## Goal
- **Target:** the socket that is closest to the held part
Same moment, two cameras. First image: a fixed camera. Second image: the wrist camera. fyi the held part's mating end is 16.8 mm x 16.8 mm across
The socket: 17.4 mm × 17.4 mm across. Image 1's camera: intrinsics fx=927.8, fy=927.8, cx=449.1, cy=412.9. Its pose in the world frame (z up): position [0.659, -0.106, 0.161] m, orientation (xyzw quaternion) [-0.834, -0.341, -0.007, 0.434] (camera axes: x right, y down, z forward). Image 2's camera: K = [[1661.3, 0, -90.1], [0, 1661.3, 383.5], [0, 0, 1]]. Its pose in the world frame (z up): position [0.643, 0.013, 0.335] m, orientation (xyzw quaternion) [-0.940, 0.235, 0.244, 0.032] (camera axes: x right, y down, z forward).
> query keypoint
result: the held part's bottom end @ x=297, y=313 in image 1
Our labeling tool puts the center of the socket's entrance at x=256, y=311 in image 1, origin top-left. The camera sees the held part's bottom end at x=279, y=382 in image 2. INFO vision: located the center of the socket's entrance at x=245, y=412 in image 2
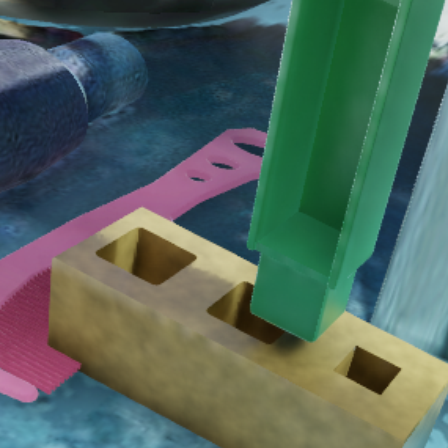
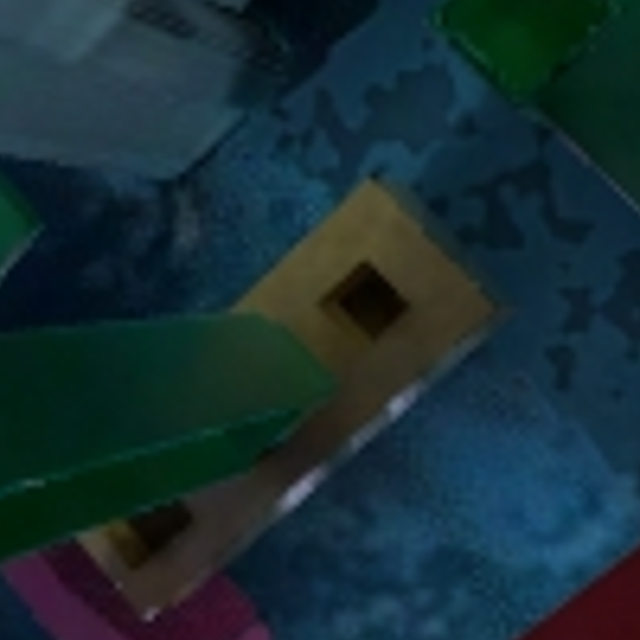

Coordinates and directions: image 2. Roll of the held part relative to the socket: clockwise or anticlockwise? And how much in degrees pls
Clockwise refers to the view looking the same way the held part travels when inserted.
0°

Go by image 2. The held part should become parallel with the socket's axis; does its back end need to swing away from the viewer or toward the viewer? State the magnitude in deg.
1° toward

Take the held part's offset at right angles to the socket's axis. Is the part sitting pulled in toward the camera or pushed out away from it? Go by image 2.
Pulled in toward the camera, 9.3 mm.

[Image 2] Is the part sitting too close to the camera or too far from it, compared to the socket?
Too close

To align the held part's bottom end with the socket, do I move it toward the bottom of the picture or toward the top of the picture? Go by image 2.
Down

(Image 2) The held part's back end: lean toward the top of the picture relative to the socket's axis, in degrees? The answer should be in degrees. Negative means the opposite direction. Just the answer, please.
-1

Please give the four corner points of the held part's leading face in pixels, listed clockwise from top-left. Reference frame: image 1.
x=246, y=313, x=283, y=282, x=346, y=313, x=312, y=347

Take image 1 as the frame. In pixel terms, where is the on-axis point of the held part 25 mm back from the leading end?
x=319, y=219

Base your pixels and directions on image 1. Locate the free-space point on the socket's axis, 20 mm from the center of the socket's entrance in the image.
x=272, y=240

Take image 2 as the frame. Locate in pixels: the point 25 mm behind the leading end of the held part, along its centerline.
x=237, y=391

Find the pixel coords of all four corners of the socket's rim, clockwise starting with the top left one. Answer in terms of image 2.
x=183, y=408, x=248, y=347, x=310, y=417, x=242, y=477

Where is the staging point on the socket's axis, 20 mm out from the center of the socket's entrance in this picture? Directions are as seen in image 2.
x=212, y=420

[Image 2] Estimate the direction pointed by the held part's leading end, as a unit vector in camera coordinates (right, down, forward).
[0.48, -0.07, 0.87]

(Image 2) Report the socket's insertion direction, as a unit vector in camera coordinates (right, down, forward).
[0.47, -0.05, 0.88]

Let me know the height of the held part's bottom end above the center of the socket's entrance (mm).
5.8

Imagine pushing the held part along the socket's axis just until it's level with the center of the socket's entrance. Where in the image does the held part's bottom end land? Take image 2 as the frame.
x=288, y=380

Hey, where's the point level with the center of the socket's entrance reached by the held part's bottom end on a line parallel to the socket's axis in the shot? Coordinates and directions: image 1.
x=292, y=333

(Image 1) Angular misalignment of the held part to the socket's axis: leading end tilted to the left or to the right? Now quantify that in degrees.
1° right
